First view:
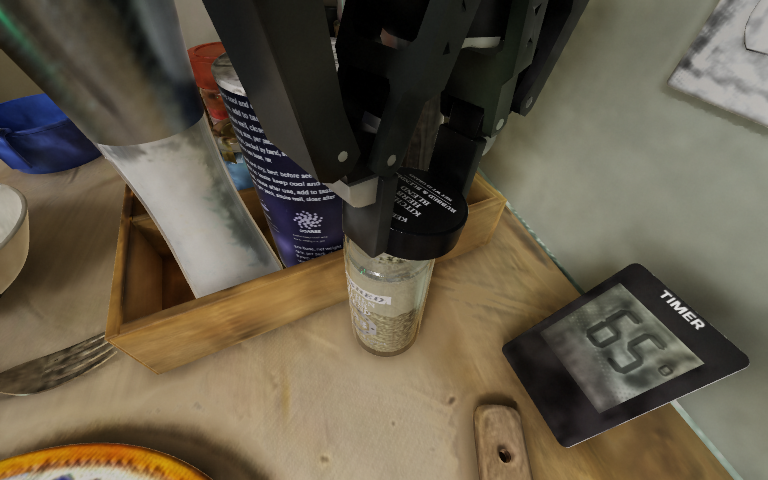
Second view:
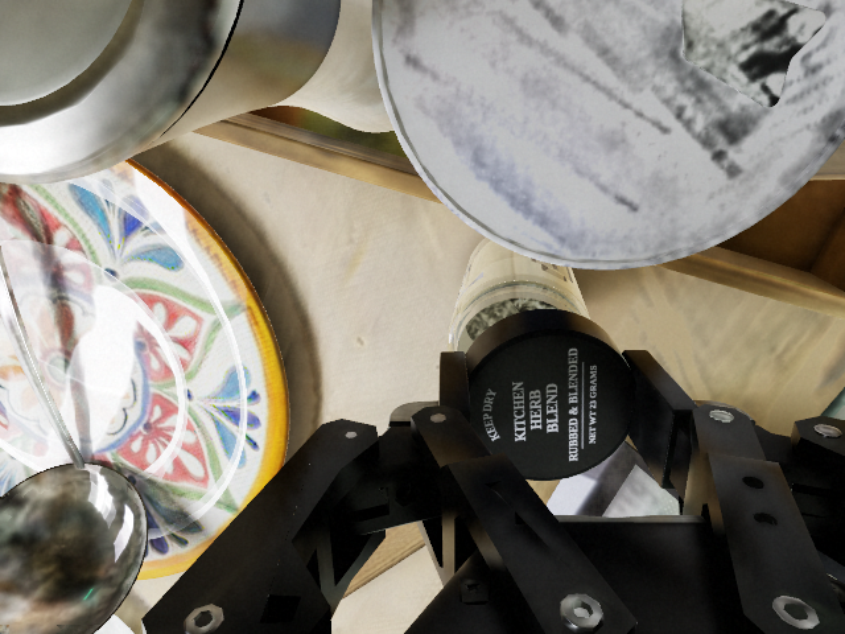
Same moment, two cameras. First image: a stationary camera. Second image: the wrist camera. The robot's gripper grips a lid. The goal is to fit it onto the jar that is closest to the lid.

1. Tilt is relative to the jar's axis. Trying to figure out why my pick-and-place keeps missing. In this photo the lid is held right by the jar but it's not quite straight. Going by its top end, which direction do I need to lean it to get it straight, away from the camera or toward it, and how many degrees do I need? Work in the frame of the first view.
Toward the camera, 3°

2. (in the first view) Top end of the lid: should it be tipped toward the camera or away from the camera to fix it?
toward

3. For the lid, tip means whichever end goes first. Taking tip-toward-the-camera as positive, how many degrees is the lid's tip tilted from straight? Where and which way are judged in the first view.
3 degrees

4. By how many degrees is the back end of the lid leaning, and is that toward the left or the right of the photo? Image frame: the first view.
7°, toward the right.

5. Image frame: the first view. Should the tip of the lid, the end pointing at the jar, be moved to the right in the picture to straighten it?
Yes

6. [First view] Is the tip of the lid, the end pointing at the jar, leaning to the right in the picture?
No

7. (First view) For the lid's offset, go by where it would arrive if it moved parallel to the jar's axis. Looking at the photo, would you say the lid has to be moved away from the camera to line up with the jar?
No

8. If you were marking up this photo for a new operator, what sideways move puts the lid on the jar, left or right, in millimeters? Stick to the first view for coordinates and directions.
Left, 7.7 mm

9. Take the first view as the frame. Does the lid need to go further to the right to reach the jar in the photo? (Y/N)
N
